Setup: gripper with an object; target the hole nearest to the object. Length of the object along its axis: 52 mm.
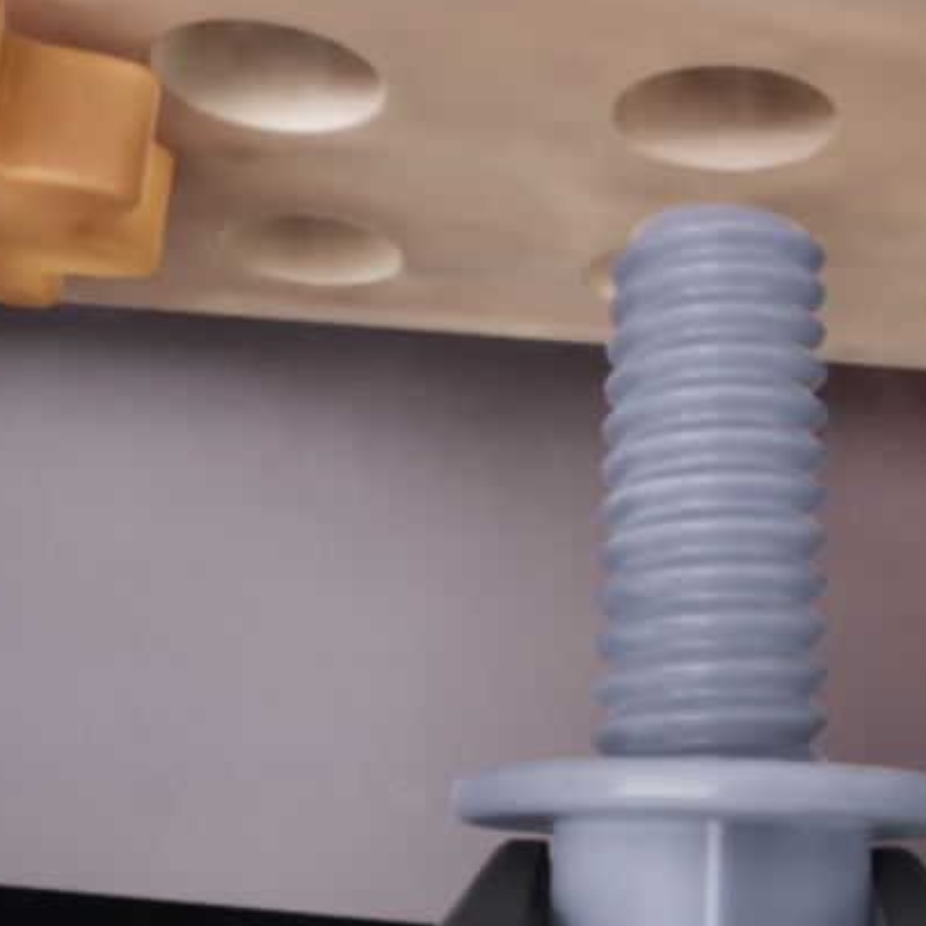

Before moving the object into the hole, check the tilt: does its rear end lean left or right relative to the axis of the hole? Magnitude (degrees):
1° right

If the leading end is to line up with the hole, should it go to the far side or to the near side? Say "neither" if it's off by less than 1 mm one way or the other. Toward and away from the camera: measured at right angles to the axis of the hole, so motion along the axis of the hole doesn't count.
Far side

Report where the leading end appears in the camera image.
[724, 237]

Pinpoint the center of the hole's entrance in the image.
[725, 120]

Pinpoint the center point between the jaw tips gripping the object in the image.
[704, 915]

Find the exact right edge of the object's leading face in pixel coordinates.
[821, 239]

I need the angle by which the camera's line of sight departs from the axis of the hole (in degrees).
62

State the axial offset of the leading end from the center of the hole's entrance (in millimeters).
11

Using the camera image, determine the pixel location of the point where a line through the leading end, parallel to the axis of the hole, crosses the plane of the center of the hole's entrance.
[728, 110]

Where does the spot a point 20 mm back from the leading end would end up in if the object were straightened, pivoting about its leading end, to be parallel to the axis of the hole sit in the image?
[716, 501]

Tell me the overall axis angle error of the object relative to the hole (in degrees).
1
